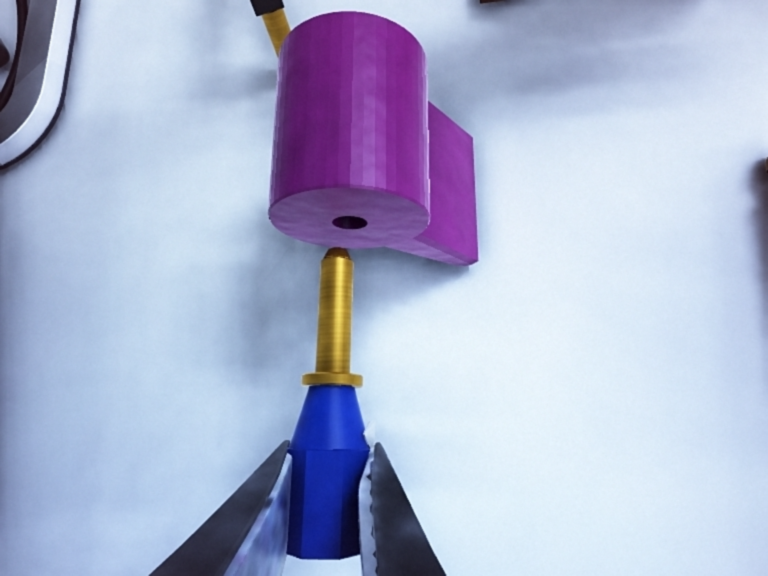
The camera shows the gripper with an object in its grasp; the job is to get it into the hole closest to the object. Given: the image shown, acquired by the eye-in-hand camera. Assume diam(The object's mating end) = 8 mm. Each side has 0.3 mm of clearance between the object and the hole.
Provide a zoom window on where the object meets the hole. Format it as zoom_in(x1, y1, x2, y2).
zoom_in(250, 160, 440, 350)
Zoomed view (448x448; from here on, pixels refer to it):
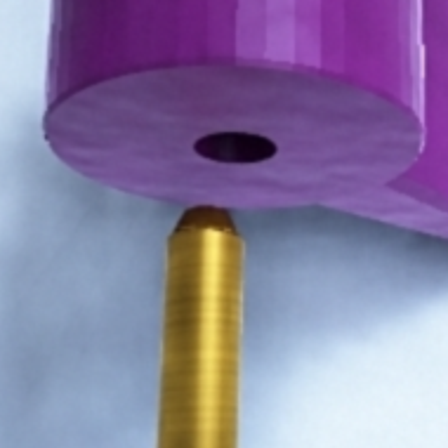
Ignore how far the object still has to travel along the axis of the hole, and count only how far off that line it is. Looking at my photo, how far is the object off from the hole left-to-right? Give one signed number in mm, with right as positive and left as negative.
-3 mm
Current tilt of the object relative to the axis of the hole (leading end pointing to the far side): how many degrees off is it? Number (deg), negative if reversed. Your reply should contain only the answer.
2
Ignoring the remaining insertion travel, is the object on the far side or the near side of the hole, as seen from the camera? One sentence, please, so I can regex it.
It is on the far side.
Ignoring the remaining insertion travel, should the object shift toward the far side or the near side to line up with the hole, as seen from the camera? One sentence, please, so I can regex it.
It should shift toward the near side.
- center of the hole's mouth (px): [235, 148]
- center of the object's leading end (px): [206, 212]
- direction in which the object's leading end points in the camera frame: [0.01, -0.96, 0.27]
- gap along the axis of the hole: 7 mm
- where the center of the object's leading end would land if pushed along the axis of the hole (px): [208, 153]
